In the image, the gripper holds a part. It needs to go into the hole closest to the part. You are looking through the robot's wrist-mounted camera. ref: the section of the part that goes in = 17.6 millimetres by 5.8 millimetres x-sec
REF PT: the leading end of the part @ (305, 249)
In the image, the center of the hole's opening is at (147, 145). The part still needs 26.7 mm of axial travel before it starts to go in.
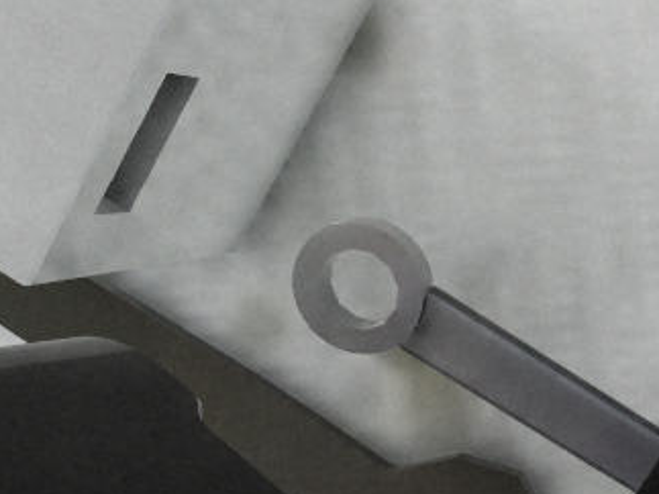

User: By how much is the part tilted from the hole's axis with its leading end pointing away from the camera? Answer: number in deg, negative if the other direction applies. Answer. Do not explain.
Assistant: -3

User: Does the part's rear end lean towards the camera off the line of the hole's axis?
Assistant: no

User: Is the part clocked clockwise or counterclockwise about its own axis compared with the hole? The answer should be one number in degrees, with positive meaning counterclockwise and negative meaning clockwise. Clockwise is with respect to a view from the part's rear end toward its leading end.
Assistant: 5

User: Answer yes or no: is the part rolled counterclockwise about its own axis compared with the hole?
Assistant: yes

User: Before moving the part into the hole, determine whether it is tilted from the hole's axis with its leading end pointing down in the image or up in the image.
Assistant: down

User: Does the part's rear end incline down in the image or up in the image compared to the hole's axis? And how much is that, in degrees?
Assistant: 2° up

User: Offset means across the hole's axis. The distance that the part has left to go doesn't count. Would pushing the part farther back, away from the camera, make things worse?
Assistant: No

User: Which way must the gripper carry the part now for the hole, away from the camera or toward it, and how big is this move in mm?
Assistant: Away from the camera, 7.3 mm.
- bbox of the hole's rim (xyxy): [93, 72, 199, 214]
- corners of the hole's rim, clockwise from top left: (167, 72), (199, 77), (129, 212), (93, 214)
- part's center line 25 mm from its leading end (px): (468, 348)
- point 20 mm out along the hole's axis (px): (275, 228)
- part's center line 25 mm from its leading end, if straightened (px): (465, 353)
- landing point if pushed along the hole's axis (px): (128, 134)
